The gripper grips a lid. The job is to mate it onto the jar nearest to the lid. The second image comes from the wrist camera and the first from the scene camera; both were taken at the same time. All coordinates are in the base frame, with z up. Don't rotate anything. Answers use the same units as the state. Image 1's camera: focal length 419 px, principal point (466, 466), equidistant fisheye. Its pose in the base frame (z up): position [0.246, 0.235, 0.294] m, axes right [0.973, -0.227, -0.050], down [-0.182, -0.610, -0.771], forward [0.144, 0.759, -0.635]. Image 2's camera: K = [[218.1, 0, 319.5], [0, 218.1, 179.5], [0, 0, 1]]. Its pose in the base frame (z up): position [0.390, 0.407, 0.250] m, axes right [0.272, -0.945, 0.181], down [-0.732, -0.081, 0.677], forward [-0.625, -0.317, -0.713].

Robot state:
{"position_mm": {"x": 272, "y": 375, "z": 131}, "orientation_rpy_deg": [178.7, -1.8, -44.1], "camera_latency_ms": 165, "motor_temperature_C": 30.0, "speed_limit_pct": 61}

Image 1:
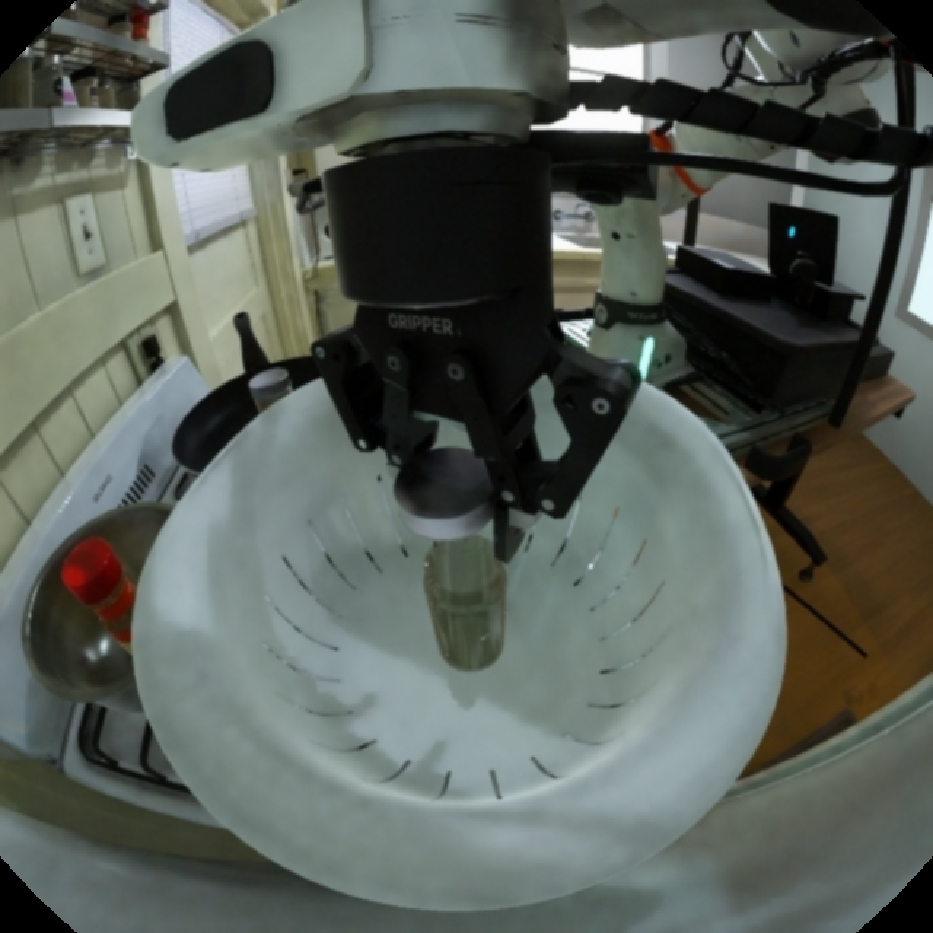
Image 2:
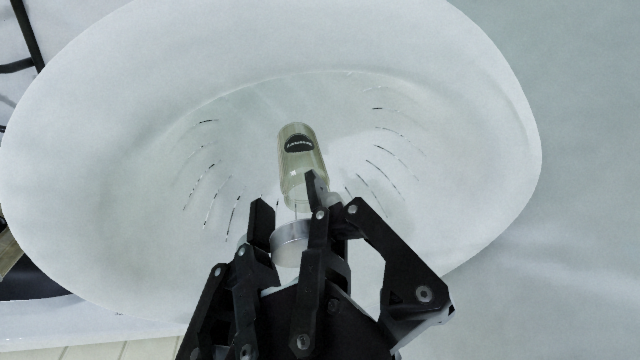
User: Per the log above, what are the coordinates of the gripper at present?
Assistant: {"x": 272, "y": 375, "z": 131}

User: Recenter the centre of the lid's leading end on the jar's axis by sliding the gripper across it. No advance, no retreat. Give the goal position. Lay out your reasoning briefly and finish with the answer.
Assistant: Now at {"x": 272, "y": 375, "z": 131}
Move by {"x": 3, "y": -9, "z": 0}
x: 272 + 3 = 275
y: 375 - 9 = 366
z: 131 + 0 = 131
Answer: {"x": 275, "y": 366, "z": 131}
